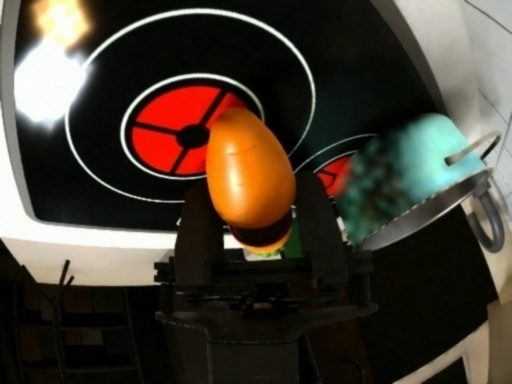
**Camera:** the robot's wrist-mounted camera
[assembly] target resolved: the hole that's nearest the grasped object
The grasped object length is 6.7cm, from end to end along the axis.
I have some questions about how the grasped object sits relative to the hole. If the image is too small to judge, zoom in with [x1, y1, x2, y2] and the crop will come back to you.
[130, 90, 360, 320]
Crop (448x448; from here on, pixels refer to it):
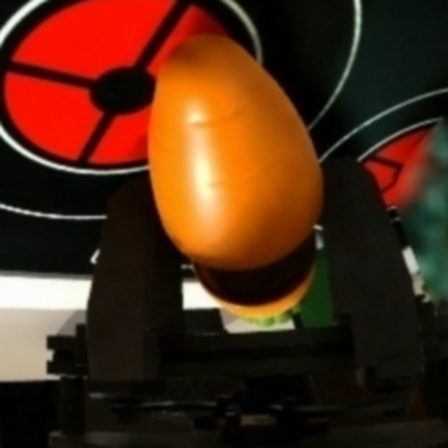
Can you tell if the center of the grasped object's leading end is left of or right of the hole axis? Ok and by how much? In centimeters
0.2 cm right
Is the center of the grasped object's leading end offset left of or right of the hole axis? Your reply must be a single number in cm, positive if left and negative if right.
-0.2
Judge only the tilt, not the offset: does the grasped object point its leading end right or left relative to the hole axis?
left
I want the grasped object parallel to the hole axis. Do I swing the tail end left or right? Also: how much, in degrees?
2° left
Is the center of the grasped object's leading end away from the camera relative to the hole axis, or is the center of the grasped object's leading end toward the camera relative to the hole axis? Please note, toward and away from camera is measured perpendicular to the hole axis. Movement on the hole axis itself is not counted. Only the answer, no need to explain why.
toward
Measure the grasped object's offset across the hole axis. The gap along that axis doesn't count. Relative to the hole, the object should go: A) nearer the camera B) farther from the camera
B
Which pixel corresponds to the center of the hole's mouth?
(251,245)
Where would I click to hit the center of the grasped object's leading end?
(254,237)
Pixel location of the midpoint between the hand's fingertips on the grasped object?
(244,183)
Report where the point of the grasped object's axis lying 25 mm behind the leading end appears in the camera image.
(240,188)
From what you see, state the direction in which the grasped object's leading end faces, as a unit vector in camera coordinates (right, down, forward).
[0.15, 0.51, 0.85]
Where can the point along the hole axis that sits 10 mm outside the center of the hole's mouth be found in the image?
(246,231)
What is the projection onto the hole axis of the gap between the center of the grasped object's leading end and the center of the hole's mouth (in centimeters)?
1.0
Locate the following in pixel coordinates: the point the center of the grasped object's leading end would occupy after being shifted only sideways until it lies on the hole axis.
(246,232)
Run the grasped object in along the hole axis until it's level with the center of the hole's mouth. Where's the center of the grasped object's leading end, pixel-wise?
(259,250)
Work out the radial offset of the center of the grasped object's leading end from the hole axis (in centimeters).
0.3
